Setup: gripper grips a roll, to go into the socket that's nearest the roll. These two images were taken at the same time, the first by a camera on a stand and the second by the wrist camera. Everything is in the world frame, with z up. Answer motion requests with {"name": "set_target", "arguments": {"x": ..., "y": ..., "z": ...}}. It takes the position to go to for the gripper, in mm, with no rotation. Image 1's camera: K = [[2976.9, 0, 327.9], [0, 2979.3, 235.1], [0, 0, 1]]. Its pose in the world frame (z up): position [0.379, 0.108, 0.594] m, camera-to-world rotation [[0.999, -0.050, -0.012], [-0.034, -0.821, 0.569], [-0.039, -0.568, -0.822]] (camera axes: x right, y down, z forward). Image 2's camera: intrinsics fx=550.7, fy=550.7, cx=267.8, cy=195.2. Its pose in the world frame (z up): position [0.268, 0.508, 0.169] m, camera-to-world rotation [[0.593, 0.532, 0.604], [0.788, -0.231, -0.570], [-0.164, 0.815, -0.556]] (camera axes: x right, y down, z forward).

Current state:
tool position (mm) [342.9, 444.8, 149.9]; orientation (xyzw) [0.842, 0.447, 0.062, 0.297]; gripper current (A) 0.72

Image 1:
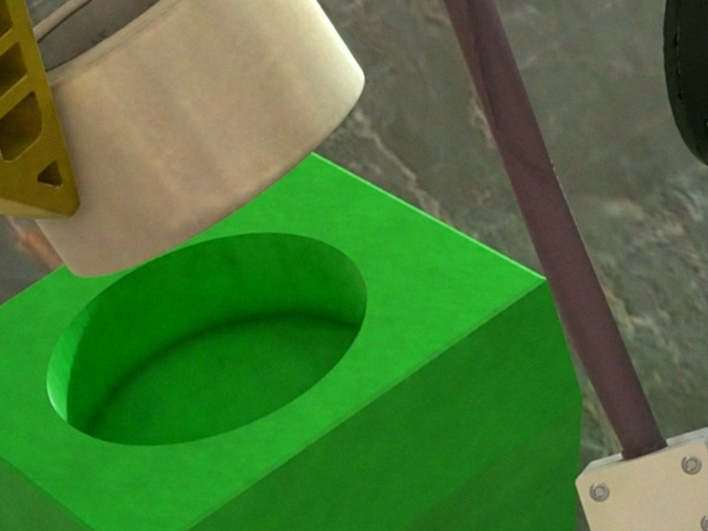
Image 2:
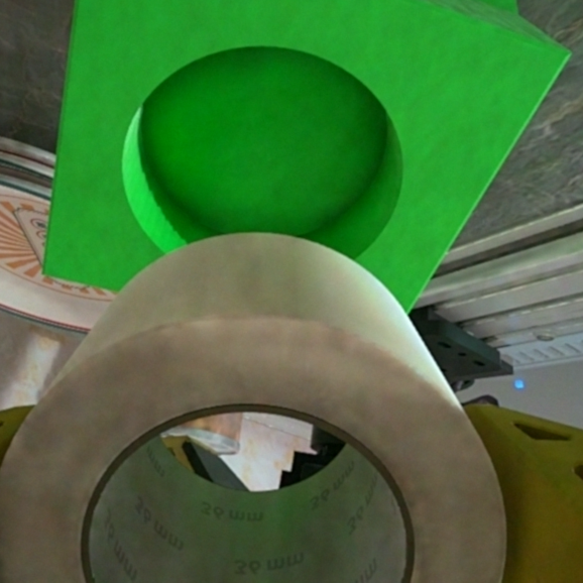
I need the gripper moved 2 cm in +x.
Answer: {"name": "set_target", "arguments": {"x": 362.9, "y": 444.8, "z": 149.9}}
